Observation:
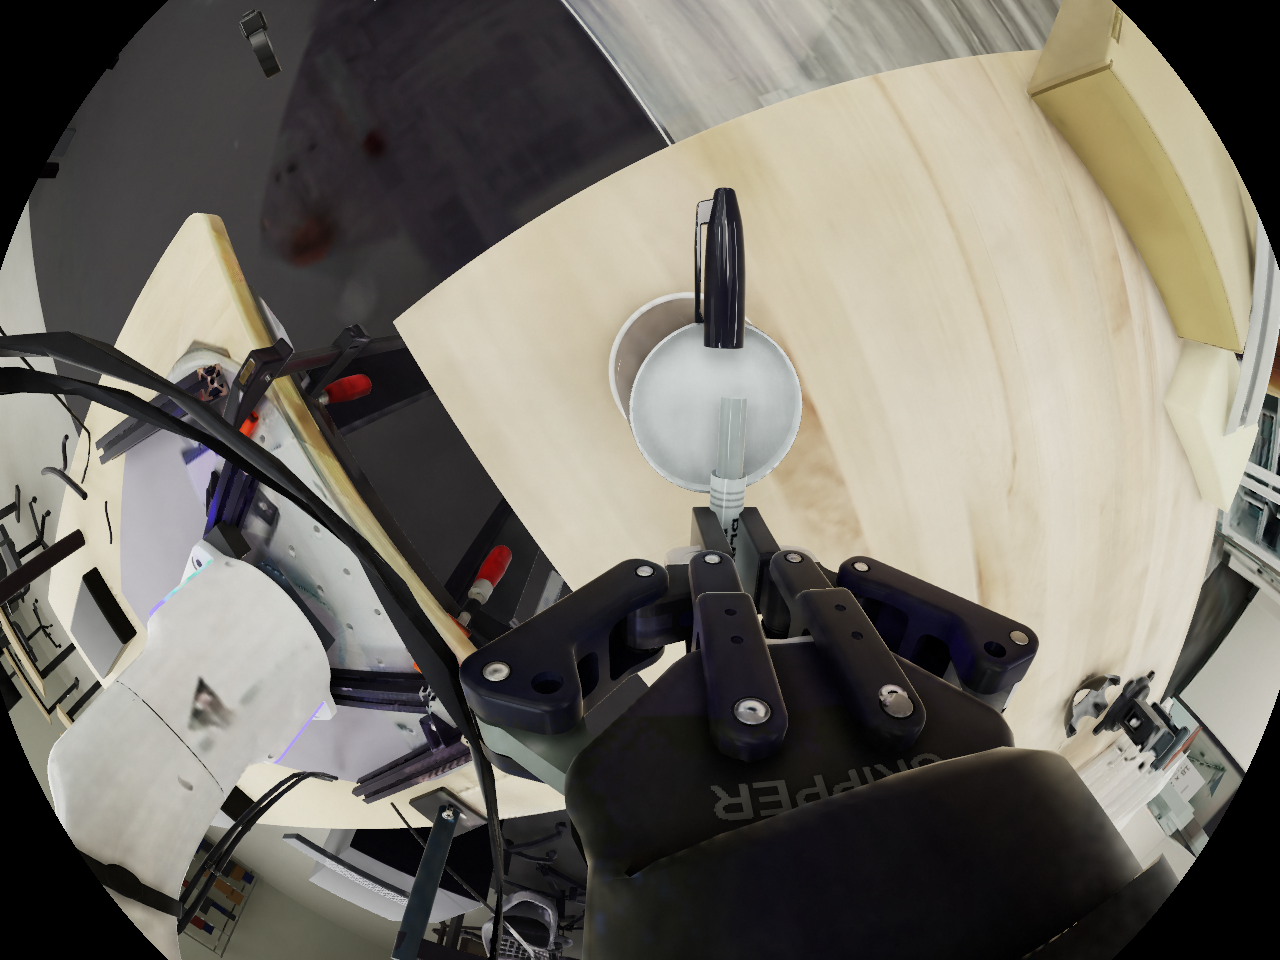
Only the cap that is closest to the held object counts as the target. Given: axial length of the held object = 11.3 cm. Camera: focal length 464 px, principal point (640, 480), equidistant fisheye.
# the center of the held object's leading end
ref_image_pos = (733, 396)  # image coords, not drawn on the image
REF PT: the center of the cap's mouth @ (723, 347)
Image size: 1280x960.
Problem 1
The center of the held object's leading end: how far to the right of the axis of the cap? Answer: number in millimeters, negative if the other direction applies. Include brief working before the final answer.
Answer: Leading end at (733, 396), cap at (723, 347)
Gap along the axis ≈ 16.3 mm
Pushed straight in, it lands at (735, 347)
Its miss has a component of 12.3 px right
Scale that way ≈ 3.14 px/mm
Offset = 12.3 / 3.14 = 3.9 mm
So: 3.9
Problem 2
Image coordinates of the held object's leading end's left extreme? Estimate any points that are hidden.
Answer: (720, 395)
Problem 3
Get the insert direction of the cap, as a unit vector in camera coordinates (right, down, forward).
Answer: [0.00, -0.93, -0.36]
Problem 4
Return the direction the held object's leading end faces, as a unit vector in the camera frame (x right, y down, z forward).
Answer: [0.01, -0.94, -0.33]
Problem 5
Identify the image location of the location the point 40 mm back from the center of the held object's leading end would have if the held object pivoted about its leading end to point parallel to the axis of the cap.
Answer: (726, 508)
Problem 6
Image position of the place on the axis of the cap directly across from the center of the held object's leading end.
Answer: (721, 397)
